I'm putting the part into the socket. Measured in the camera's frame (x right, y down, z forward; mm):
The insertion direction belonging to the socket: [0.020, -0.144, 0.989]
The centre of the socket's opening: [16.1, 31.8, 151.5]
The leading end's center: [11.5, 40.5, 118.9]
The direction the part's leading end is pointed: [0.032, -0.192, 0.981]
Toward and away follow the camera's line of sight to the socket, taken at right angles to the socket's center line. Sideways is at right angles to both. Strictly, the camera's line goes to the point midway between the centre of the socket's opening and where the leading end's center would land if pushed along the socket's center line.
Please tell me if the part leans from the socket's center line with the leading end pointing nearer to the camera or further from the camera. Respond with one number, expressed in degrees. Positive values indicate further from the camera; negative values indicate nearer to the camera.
-2.6
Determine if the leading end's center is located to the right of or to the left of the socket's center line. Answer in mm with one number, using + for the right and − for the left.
-4.7
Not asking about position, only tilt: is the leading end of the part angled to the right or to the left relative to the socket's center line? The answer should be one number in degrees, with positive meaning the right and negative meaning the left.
1.2
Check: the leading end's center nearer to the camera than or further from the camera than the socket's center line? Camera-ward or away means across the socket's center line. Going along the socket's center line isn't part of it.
further
